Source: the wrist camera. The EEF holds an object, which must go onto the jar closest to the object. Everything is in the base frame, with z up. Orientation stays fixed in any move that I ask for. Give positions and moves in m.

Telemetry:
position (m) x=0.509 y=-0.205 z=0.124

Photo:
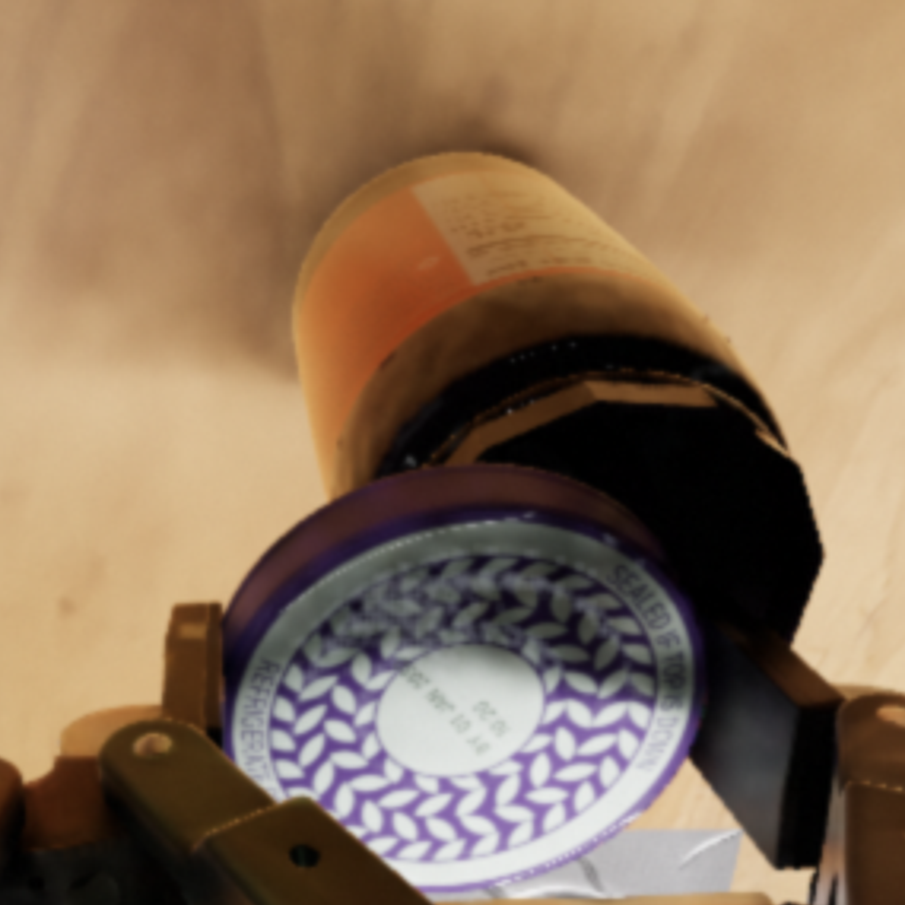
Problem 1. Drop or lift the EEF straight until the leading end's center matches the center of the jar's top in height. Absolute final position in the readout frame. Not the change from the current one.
x=0.509 y=-0.205 z=0.117
